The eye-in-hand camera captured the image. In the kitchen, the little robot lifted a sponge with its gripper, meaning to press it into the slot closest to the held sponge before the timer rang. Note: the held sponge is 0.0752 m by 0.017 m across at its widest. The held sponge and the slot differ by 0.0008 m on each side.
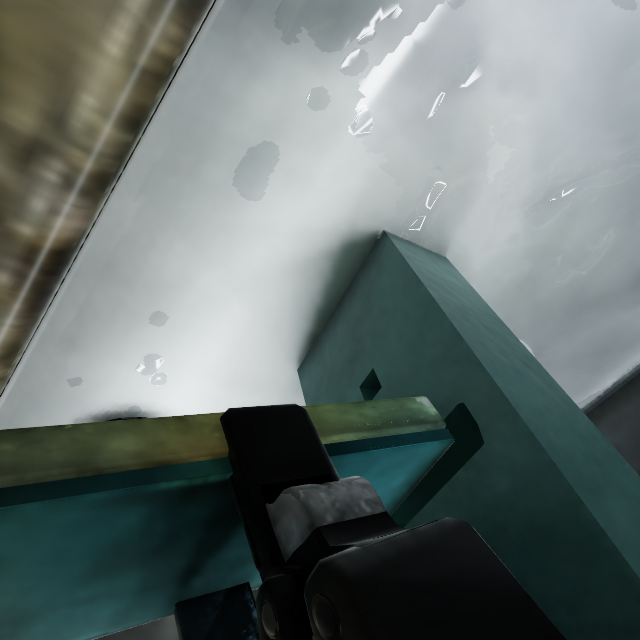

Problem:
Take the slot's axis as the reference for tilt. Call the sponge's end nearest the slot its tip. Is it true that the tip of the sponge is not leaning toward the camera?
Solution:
Yes
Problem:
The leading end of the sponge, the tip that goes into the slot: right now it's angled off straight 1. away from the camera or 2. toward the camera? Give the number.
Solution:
1
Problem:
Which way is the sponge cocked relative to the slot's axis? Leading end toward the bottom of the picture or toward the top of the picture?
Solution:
Up
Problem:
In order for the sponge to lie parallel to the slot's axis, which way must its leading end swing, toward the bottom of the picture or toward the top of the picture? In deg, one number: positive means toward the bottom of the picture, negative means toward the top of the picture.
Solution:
15
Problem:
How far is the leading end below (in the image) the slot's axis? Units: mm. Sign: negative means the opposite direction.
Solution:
0.2
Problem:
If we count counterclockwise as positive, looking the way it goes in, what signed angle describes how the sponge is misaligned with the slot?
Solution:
-2°
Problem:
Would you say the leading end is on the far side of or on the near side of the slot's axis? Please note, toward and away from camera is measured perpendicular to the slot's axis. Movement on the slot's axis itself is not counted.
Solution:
Near side
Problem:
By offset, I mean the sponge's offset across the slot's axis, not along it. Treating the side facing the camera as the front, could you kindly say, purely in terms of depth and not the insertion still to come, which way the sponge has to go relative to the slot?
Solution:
Toward the back
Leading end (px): (388, 484)
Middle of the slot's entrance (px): (412, 487)
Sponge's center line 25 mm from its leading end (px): (328, 496)
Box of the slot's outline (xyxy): [354, 399, 487, 565]
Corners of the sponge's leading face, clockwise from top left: (428, 394), (459, 437), (355, 559), (337, 518)
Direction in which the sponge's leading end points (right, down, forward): [0.84, 0.03, 0.54]
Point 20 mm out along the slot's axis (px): (368, 480)
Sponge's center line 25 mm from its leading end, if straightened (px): (327, 475)
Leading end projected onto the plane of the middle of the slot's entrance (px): (424, 489)
